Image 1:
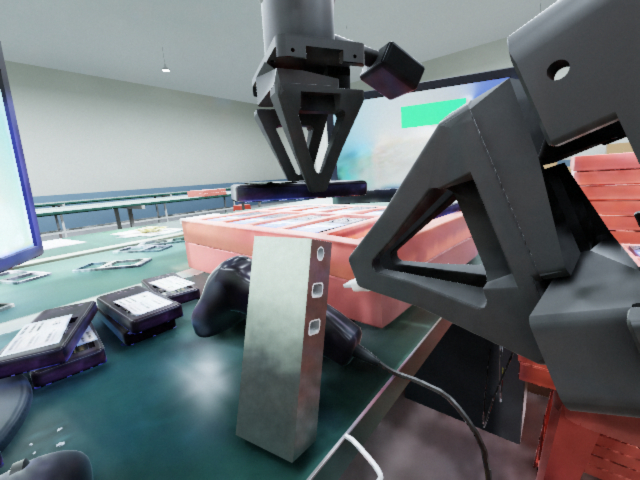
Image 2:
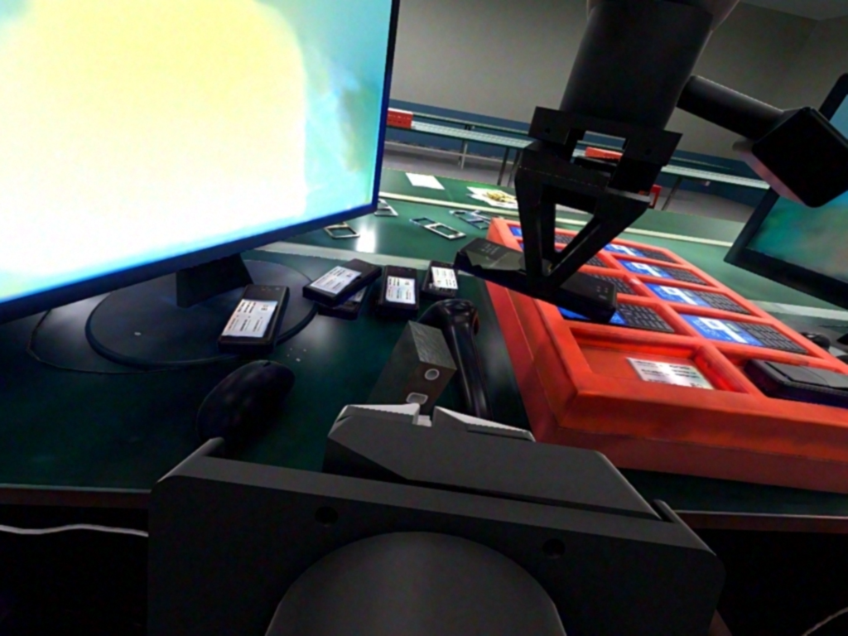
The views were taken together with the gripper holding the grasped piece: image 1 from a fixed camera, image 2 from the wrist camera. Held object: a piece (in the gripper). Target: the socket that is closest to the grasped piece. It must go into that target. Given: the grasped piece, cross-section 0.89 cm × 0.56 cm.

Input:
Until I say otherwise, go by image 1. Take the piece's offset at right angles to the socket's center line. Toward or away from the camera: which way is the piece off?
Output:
Toward the camera
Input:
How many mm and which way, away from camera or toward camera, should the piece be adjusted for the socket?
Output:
4 mm away from the camera.
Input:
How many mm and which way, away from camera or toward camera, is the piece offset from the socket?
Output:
4 mm toward the camera.
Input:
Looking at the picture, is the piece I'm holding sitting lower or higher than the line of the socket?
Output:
higher
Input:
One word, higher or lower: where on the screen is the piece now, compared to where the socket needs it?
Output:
higher
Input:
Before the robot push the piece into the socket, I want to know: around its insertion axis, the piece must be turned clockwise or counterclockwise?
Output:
Clockwise
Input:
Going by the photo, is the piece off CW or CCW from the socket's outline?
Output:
It's off 22° CCW.
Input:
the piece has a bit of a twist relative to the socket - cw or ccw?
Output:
ccw
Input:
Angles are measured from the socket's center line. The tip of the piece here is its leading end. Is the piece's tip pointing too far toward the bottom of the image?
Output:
Yes
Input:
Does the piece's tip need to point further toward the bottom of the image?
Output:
No
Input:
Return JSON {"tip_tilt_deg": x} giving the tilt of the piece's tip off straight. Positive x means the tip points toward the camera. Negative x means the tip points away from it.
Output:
{"tip_tilt_deg": -20}
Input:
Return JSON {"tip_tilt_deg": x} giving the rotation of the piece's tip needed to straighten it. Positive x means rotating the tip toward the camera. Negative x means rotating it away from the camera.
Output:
{"tip_tilt_deg": 20}
